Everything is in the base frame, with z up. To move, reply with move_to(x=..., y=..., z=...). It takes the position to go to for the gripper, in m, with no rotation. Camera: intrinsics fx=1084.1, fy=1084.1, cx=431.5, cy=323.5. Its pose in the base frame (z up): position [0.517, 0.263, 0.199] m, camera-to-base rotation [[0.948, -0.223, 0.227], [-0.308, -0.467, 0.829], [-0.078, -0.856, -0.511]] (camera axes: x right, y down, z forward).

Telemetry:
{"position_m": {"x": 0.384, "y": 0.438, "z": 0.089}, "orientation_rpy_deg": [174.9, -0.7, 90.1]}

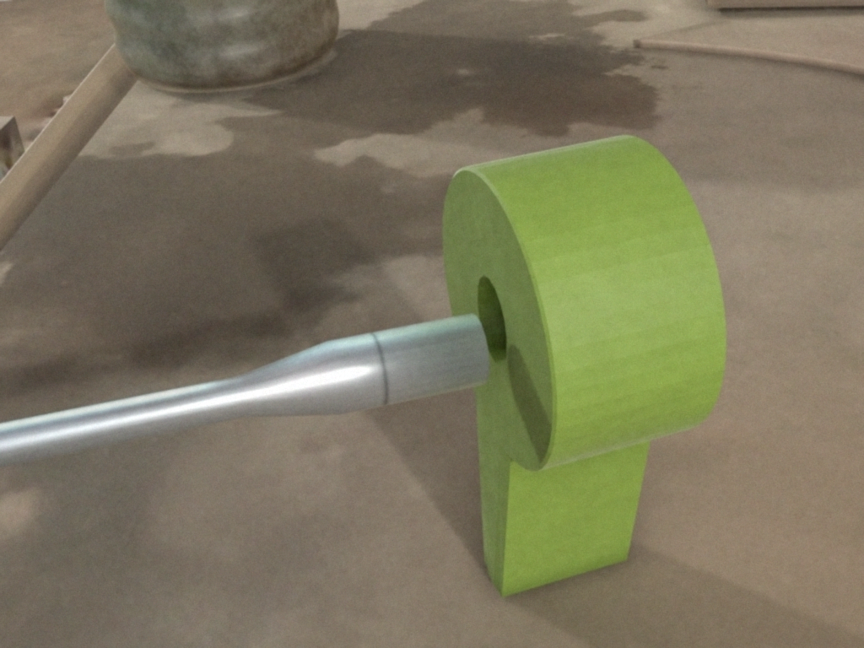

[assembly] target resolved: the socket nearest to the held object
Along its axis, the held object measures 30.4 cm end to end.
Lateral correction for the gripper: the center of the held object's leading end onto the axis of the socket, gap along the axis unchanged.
move_to(x=0.384, y=0.445, z=0.091)
